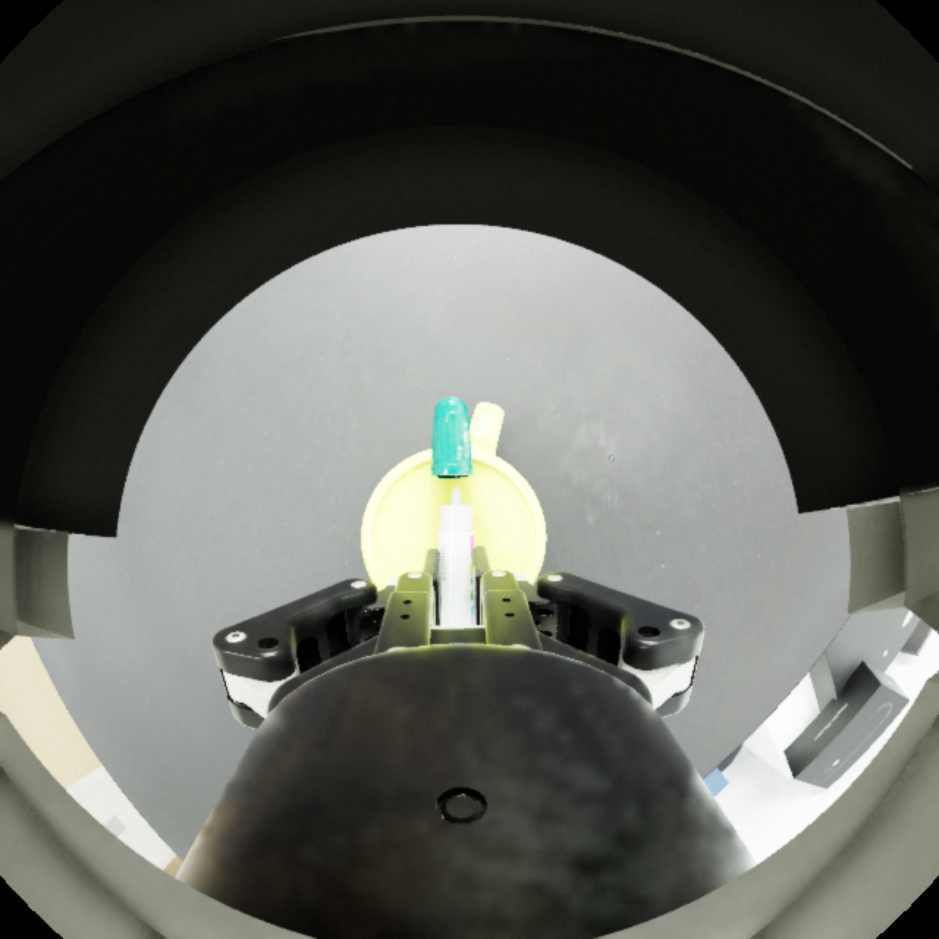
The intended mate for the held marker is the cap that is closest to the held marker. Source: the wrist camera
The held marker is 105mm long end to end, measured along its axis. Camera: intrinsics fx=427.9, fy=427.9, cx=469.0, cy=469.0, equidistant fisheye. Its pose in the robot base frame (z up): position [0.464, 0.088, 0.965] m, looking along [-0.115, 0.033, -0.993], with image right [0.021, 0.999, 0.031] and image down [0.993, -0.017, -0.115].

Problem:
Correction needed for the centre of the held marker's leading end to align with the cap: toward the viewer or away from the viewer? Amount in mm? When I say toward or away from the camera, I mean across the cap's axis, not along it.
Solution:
Can't tell exactly from this view: somewhere between 19.0 mm toward and 7.0 mm away. I'd look again from closer, or from another side.
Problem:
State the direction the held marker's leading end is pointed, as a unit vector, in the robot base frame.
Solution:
[-1.00, 0.00, 0.00]
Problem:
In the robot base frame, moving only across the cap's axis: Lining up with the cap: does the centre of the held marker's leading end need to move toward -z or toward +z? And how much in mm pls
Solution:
Unclear from this view: somewhere between 21.0 mm -z and 6.0 mm +z. A closer look or another angle would help.
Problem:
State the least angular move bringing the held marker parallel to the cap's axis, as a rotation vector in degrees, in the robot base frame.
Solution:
[0, 0, 0]
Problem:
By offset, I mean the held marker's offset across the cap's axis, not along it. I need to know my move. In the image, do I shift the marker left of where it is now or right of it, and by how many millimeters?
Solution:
Left of it, 1.6 mm
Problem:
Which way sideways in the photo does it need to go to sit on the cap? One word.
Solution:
left
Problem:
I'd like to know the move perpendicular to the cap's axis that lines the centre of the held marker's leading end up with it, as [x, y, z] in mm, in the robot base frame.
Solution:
[0.0, -1.6, 1.8]
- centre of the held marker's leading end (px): (455, 488)
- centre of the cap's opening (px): (451, 476)
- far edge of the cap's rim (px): (452, 478)
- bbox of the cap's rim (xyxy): [434, 474, 469, 478]
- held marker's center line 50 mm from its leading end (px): (458, 603)
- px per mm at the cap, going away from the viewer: 0.2
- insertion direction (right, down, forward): [-0.02, -0.99, 0.11]
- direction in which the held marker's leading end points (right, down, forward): [-0.02, -0.99, 0.11]
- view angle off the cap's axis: 84.4°
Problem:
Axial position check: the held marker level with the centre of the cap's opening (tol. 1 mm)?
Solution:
no
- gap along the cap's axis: 4.9 mm
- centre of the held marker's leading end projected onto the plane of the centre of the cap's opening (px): (455, 476)
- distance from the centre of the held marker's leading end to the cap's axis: 2.4 mm
